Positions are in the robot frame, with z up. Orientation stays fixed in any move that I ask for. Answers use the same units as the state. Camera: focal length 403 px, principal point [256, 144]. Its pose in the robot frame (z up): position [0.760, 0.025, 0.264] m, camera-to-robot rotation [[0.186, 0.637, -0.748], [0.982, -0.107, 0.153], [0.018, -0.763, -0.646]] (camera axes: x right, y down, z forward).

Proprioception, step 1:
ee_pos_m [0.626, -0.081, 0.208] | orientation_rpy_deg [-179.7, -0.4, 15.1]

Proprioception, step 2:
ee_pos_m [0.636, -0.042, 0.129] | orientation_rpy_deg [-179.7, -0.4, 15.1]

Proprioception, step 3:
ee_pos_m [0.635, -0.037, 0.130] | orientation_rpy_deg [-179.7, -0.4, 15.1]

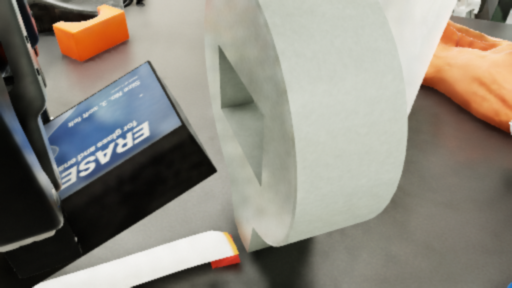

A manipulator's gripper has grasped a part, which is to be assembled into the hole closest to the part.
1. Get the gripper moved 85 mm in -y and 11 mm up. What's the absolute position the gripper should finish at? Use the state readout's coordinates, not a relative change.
[0.635, -0.122, 0.141]
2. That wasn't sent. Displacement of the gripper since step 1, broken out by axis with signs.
[0.009, 0.044, -0.078]
